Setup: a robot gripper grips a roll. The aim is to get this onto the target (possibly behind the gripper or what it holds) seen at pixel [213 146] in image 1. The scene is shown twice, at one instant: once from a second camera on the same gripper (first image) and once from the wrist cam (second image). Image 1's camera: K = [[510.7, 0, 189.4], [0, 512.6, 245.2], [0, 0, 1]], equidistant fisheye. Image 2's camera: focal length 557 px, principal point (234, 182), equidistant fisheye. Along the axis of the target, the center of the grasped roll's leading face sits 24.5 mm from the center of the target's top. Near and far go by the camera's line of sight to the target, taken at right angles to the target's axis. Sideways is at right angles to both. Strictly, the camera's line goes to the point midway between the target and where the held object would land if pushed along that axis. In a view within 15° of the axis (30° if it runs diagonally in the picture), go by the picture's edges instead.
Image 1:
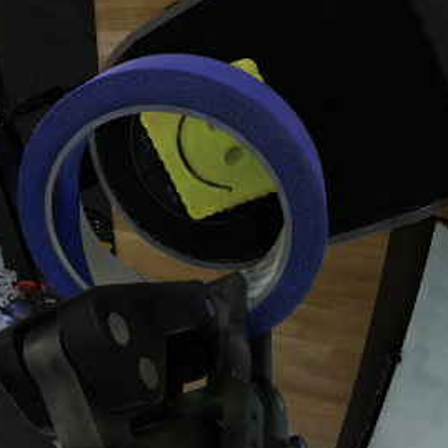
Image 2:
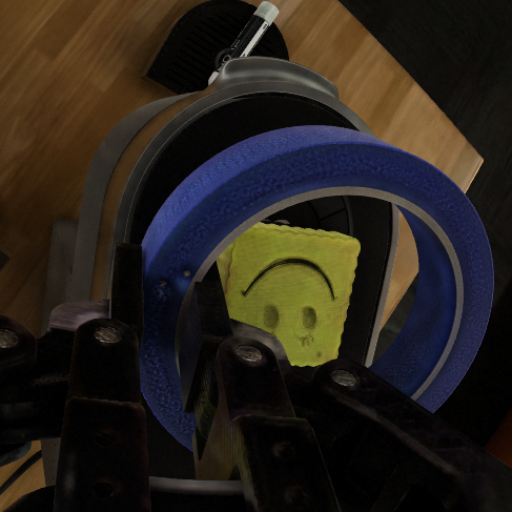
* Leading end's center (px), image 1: (178, 197)
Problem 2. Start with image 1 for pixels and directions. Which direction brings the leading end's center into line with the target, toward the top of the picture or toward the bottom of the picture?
Up
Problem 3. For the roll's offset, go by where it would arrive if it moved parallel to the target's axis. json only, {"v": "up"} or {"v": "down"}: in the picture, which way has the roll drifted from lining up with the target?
{"v": "down"}
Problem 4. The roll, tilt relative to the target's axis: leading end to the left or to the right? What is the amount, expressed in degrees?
14.0° left
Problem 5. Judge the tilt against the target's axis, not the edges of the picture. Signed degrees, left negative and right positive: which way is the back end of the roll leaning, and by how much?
+14.0°
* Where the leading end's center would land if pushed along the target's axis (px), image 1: (206, 176)
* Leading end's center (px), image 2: (304, 295)
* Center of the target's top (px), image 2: (290, 302)
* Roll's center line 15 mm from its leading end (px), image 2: (319, 319)
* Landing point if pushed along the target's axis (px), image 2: (270, 275)
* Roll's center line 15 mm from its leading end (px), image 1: (169, 216)
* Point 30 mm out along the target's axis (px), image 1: (179, 169)
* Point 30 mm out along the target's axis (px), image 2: (334, 330)
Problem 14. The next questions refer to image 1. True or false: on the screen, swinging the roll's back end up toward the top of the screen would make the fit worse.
False
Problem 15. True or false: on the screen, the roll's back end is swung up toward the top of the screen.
False
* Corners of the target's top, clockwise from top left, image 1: (135, 113), (238, 58), (299, 184), (192, 223)
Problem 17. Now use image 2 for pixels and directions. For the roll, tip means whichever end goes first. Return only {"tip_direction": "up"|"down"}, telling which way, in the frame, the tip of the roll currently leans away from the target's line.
{"tip_direction": "up"}
